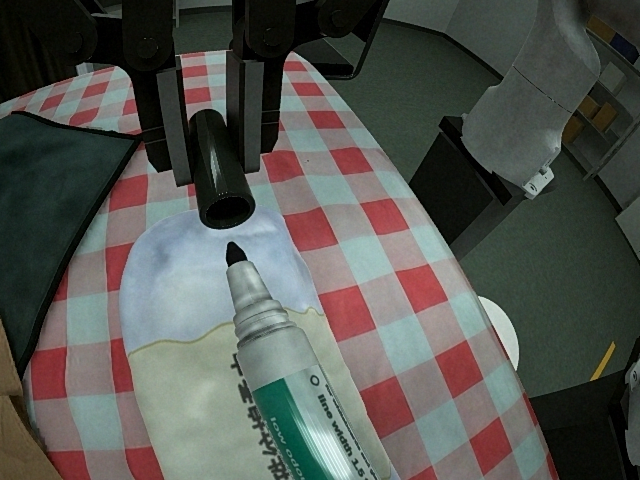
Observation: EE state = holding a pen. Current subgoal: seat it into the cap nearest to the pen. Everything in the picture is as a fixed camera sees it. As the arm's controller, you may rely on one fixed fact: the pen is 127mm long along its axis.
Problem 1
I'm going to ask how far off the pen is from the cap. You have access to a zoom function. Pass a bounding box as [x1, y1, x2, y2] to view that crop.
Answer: [140, 160, 370, 390]
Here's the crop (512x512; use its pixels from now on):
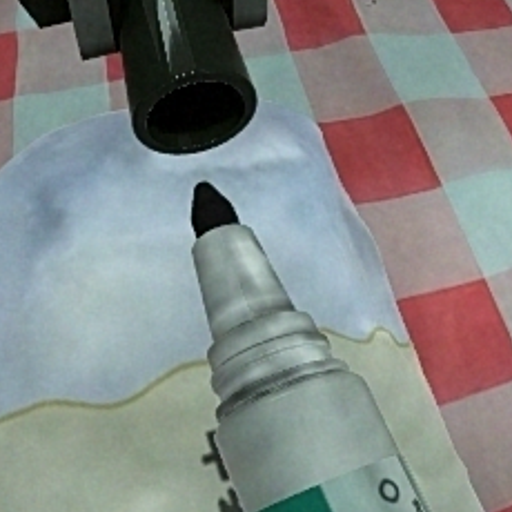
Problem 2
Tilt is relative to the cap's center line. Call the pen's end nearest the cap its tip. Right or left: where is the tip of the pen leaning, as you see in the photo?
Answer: left
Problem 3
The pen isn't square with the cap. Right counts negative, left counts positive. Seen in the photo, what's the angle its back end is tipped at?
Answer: -3°
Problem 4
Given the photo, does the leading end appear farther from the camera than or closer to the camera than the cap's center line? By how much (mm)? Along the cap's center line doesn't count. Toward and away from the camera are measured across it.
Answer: 2.8 mm closer
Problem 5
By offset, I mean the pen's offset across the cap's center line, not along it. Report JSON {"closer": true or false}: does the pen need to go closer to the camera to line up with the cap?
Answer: {"closer": false}
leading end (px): [201, 185]
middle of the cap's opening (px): [196, 116]
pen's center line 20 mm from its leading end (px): [262, 345]
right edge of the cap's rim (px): [244, 102]
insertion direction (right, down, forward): [-0.38, -0.82, 0.43]
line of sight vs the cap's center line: 53°
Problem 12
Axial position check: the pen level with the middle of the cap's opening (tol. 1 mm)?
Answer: no
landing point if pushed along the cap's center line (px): [180, 106]
